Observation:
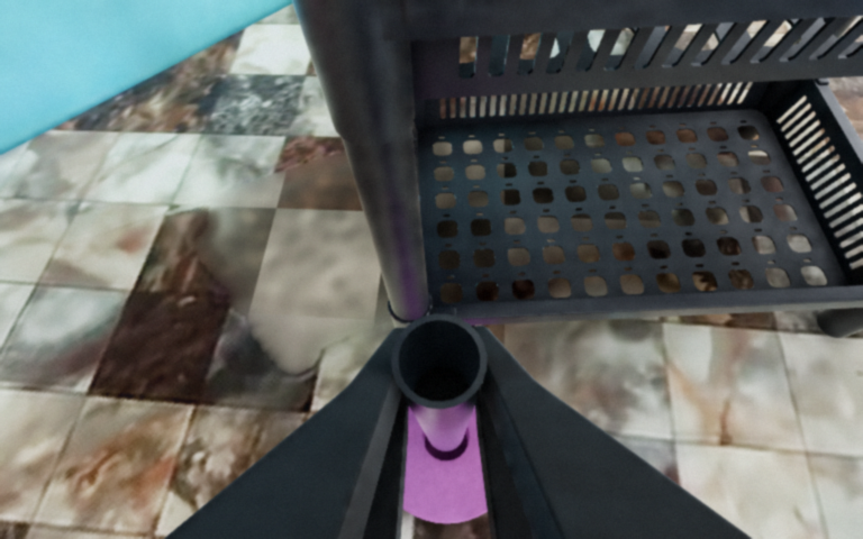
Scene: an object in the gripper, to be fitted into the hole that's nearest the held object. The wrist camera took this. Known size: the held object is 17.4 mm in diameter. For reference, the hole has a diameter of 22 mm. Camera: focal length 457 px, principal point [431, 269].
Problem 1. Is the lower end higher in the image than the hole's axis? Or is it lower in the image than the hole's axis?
Higher

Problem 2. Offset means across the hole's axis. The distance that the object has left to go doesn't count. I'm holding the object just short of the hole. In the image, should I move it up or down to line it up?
down

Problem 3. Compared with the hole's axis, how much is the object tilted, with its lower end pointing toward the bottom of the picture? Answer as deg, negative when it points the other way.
-2

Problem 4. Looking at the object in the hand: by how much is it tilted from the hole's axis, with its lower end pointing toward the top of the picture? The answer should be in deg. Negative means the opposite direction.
+2

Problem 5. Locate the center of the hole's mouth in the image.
[445, 435]

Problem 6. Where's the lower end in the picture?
[445, 431]

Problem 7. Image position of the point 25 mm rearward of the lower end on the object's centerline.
[445, 425]

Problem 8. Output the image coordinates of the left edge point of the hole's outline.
[422, 435]

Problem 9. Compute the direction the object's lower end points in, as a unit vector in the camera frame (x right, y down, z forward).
[0.04, 0.41, 0.91]

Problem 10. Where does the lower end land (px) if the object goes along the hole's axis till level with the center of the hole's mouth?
[445, 432]
